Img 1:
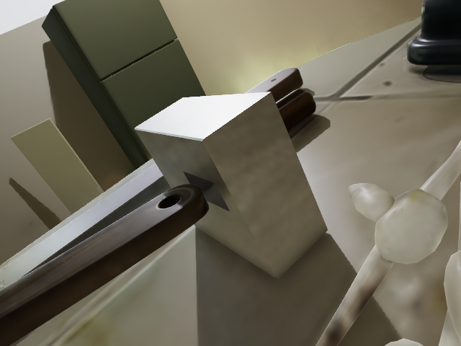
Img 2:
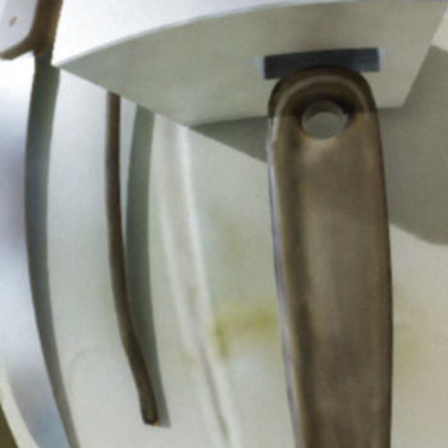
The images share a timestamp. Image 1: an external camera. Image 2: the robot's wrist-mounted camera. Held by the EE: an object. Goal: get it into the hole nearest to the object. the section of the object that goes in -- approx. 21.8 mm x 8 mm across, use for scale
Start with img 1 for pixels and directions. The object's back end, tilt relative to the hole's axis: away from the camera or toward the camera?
toward
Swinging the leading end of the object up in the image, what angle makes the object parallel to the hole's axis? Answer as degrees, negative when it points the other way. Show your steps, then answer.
Leading end at (200, 193)
50 mm back along its center line: (78, 269)
If it were straight, that would be at (86, 281)
The difference has a component of 14.1 px up in the image
At about 3.0 px/mm, that's 14.1 / 3.0 = 4.7 mm
Its back end leans asin(4.7 / 50) = 5° that way, so its leading end points down in the image
=> 5
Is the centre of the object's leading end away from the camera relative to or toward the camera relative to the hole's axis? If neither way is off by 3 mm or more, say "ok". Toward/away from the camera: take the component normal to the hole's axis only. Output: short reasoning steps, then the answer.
Img 1: leading end at (200, 193), hole at (204, 190)
Img 2: leading end at (320, 72), hole at (318, 63)
Let g be the gap along the axis, d the offset away from img 1's camera, and s the offset downward in img 1
s ≈ 0.0 mm
In img 1 it looks 2.0 mm out along the axis: 0.96 g + 0.27 d = 2.0
In img 2 it looks 0.2 mm across the axis (right is positive): -0.86 d + 0.5 s = 0.2
Solving: g = 2.1 mm, d = -0.2 mm
=> ok
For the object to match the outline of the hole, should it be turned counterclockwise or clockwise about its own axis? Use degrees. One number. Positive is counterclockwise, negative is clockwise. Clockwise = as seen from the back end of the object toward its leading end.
1
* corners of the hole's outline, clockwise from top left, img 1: (182, 171), (214, 182), (230, 212), (197, 196)
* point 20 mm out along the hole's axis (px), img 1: (163, 221)
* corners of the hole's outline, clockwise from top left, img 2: (248, 58), (385, 47), (380, 71), (264, 80)
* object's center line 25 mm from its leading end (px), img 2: (325, 183)
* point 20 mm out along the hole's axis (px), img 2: (322, 151)
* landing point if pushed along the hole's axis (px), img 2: (320, 63)
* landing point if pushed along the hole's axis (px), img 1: (205, 190)
